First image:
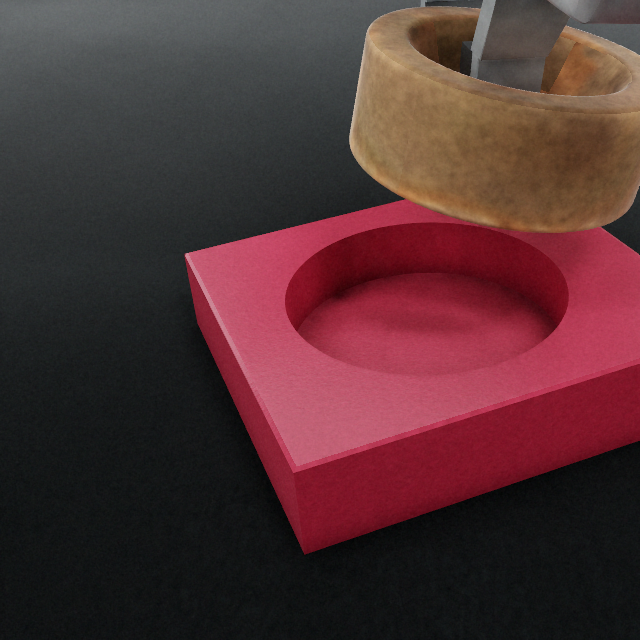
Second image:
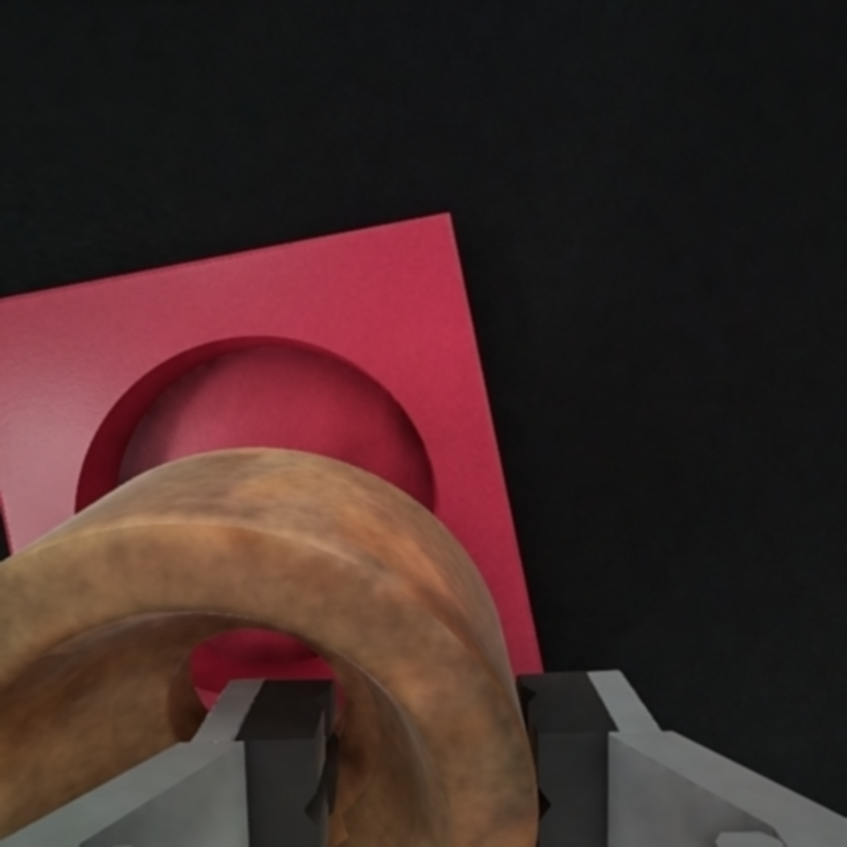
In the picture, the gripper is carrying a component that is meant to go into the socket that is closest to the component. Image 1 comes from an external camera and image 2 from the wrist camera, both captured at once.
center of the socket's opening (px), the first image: (424, 289)
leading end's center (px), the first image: (489, 164)
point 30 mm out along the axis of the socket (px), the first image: (422, 193)
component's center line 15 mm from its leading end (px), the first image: (502, 112)
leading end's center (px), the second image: (271, 670)
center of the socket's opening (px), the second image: (259, 516)
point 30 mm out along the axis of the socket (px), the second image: (217, 543)
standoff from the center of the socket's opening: 30.9 mm
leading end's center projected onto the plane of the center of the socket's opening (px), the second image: (302, 612)
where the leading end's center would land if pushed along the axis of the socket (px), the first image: (486, 262)
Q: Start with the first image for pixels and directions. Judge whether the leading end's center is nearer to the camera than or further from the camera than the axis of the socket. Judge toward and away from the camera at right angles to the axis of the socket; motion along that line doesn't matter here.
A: further
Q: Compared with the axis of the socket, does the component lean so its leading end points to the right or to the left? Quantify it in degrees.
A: 12° left
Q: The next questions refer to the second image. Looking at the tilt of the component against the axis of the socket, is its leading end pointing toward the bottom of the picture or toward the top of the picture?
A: up
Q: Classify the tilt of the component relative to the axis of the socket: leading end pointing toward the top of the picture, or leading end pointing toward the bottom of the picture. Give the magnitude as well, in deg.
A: 12° up
